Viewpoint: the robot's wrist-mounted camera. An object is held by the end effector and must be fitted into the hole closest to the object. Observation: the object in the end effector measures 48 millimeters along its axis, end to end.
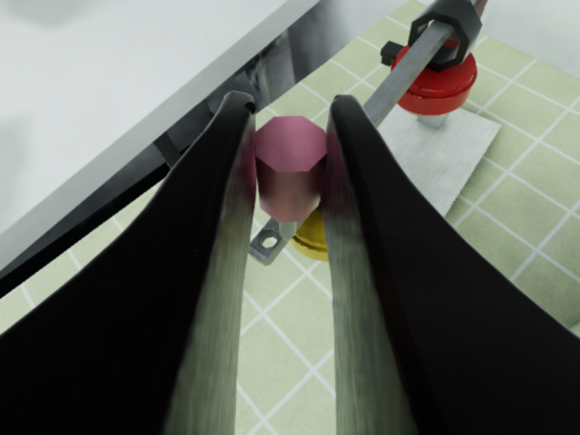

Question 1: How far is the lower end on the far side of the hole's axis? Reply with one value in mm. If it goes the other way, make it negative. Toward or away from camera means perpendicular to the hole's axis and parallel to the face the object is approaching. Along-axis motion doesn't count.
-7.3
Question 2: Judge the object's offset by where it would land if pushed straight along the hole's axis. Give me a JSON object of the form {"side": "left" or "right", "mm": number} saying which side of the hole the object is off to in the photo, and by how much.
{"side": "right", "mm": 6.2}
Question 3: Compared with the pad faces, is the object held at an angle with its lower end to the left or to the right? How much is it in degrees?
0°
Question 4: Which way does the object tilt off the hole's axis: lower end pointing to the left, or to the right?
left
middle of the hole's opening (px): x=268, y=238
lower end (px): x=287, y=238
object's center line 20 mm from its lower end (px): x=288, y=208
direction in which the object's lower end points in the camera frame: [-0.02, 0.47, 0.88]
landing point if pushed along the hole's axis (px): x=290, y=250
